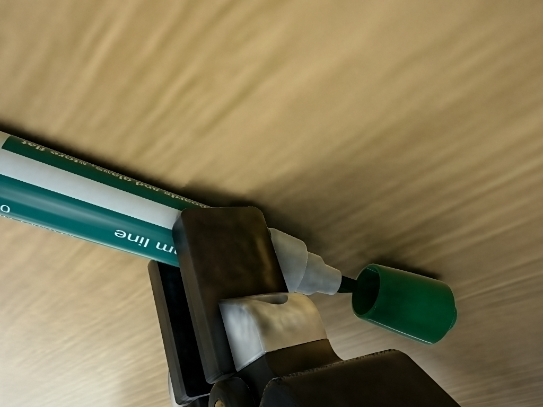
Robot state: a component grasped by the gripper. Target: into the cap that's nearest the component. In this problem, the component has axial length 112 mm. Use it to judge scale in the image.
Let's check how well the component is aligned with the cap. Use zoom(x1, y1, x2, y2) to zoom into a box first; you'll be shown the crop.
zoom(260, 210, 420, 370)
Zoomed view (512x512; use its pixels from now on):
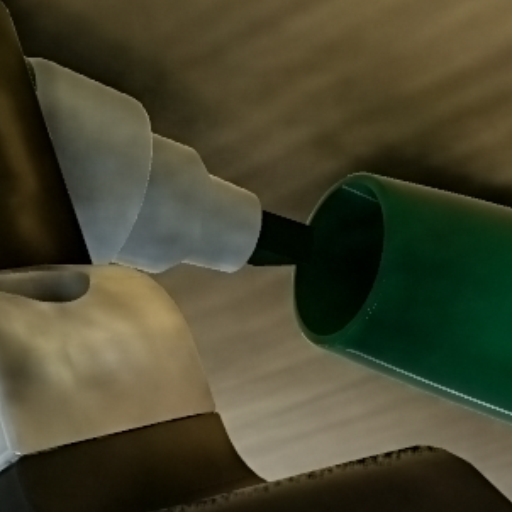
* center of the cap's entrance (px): [338, 258]
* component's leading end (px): [303, 248]
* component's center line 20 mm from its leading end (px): [103, 183]
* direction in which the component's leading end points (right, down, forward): [0.89, 0.33, 0.32]
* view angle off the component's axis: 60°
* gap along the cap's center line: 1.9 mm
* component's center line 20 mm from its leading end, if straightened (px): [101, 183]
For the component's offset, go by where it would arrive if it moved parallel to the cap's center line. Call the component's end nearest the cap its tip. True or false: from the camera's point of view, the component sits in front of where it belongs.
False
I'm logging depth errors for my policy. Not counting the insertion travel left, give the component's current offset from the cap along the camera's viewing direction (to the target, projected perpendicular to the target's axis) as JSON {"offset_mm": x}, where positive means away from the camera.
{"offset_mm": 3.0}
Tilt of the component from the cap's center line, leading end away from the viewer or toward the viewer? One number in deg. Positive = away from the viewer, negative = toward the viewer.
2
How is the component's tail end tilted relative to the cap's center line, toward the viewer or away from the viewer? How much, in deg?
toward, 2°
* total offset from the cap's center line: 3.0 mm
